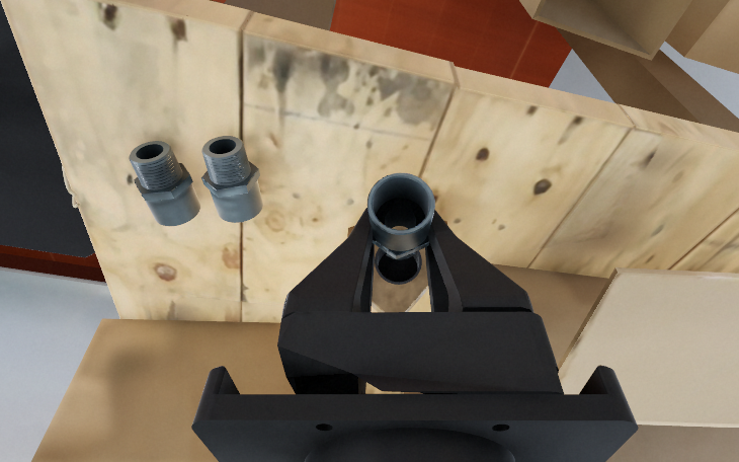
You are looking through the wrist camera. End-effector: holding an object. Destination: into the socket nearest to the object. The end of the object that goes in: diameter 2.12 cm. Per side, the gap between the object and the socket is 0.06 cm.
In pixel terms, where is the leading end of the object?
(399, 239)
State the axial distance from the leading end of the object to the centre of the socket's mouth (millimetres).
29.2 mm
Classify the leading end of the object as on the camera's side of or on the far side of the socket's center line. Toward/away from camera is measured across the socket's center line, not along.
Far side
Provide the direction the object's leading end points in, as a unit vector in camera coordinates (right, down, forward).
[0.03, 0.37, 0.93]
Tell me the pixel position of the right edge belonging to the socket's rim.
(419, 262)
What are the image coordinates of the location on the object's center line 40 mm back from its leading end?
(400, 204)
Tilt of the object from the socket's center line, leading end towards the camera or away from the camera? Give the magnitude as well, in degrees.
Towards, 1 degree
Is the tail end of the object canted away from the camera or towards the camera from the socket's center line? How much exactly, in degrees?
Away, 1 degree
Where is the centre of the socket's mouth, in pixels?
(398, 261)
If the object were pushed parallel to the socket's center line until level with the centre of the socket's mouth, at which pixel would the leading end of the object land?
(398, 256)
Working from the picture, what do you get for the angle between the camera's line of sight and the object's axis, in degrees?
19 degrees
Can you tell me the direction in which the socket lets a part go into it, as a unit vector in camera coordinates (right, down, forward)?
[0.02, 0.36, 0.93]
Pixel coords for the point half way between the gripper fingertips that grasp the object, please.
(399, 217)
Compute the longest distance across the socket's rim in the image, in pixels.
42 px
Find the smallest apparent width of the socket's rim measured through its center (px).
41 px
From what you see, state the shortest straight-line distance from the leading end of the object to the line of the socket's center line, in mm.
2.7 mm
